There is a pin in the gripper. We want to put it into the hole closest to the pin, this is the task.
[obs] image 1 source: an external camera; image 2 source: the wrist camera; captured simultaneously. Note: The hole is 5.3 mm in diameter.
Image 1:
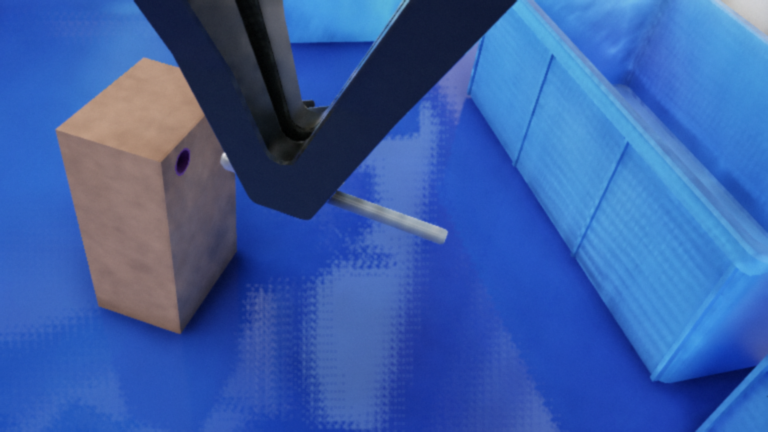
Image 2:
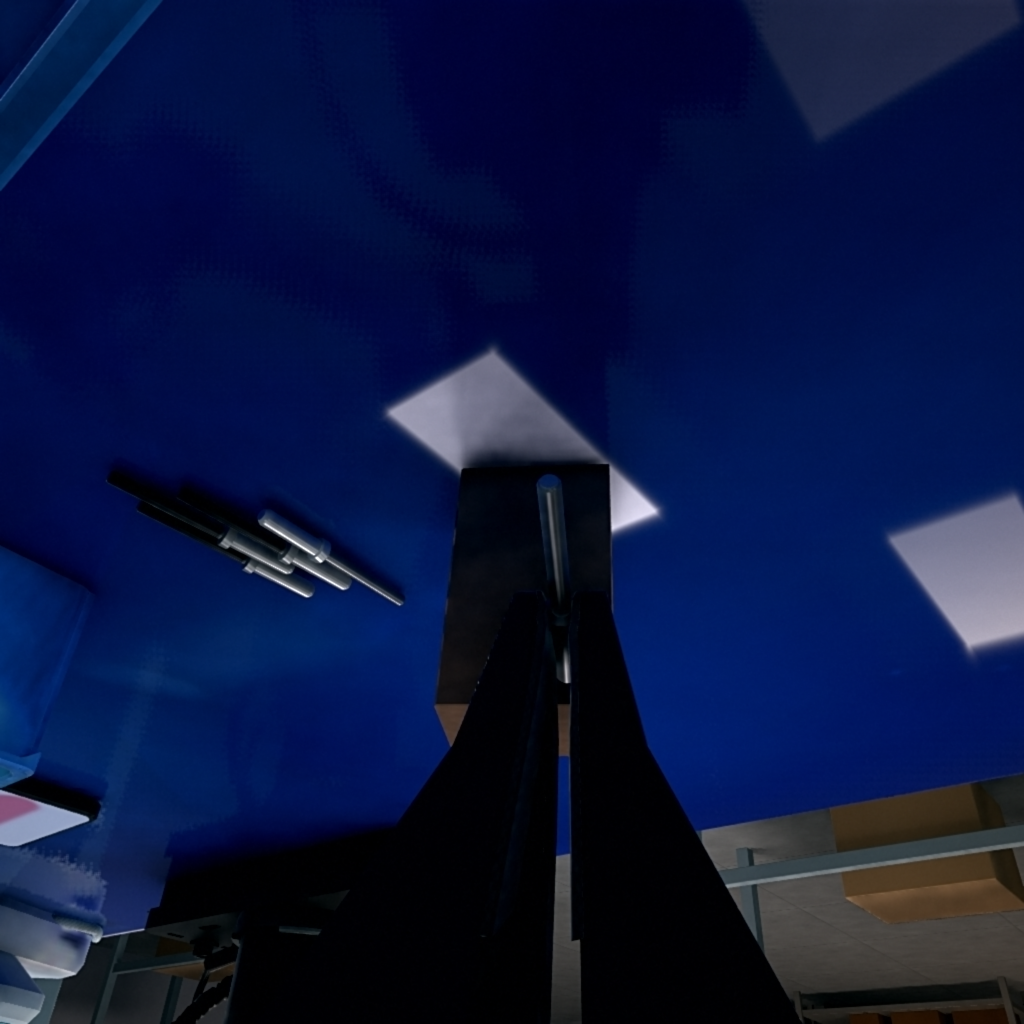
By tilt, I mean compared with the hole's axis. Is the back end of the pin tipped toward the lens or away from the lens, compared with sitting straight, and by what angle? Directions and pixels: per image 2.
Away from the lens, 4°
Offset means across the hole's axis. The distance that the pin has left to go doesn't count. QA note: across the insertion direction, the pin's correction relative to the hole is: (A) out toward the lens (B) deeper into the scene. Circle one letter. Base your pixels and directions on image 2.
B
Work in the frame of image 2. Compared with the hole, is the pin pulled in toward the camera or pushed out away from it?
Pulled in
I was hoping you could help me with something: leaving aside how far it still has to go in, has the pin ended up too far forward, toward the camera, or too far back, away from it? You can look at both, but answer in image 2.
forward
